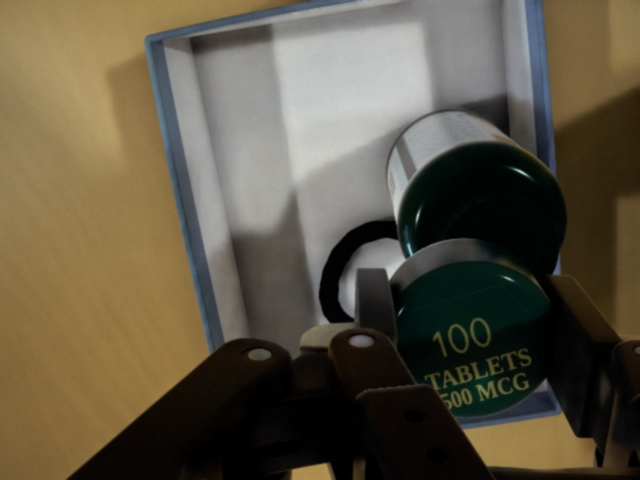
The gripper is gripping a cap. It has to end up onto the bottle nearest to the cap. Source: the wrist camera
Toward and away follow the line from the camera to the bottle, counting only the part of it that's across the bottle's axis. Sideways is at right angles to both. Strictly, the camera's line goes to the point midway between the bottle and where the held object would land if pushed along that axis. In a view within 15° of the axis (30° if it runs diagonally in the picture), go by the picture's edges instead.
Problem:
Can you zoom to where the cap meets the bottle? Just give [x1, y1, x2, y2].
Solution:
[240, 100, 610, 470]
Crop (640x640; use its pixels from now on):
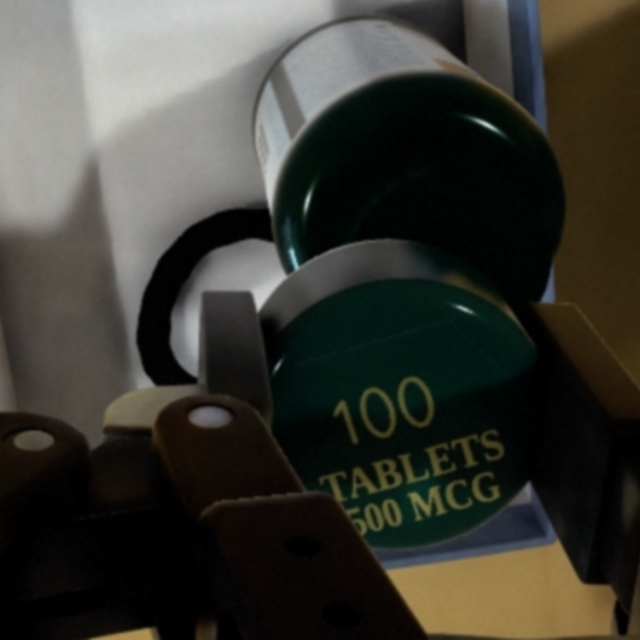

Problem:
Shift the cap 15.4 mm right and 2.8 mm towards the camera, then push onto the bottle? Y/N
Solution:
Yes. It's already straight, so go ahead.

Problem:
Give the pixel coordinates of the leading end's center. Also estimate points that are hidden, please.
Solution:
(380, 366)

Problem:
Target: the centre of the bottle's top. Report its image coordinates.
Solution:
(449, 267)

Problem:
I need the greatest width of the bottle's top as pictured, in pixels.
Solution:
207

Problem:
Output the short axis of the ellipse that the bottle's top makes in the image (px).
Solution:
186

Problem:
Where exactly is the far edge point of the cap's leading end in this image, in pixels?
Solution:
(434, 475)

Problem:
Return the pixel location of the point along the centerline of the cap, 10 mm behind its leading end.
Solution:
(390, 399)

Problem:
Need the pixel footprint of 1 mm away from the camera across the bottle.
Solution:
6.0

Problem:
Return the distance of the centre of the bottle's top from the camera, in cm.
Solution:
18.9 cm

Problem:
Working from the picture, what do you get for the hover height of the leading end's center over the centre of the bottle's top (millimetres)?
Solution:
16.4

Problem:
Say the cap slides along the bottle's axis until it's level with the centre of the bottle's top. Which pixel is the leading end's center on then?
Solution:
(364, 323)

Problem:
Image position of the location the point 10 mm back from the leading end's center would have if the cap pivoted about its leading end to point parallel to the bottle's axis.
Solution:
(391, 397)
